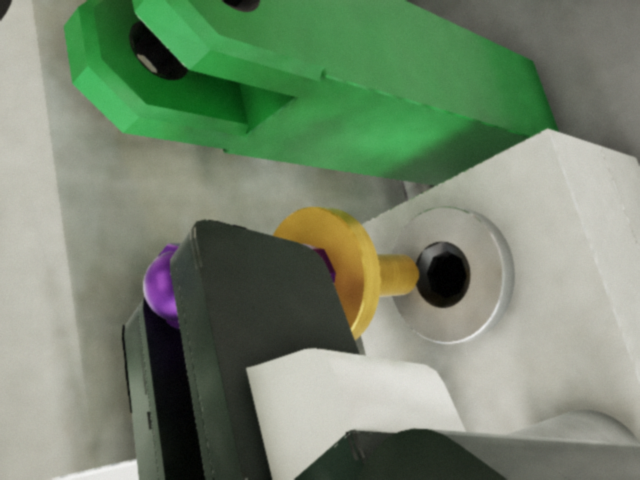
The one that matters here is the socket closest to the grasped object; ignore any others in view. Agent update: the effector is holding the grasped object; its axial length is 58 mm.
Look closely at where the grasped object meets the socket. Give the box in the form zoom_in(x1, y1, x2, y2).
zoom_in(300, 150, 510, 360)
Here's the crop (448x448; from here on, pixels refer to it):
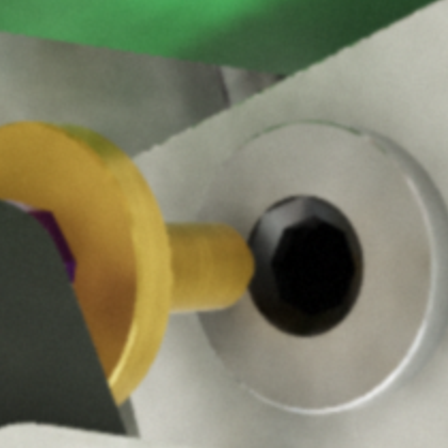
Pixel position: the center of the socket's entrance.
[302, 265]
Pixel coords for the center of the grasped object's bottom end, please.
[233, 264]
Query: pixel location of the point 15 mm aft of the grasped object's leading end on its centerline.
[128, 269]
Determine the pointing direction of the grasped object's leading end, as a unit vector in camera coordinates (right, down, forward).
[0.69, 0.01, 0.72]
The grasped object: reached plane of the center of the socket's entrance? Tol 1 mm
Yes
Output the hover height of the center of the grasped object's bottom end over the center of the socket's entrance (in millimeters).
0
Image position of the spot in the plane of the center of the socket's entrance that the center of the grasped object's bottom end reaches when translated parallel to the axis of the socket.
[237, 264]
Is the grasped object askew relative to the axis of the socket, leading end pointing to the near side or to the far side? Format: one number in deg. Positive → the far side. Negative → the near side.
1
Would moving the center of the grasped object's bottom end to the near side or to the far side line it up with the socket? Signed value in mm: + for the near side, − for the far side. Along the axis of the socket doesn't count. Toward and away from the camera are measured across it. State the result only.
7
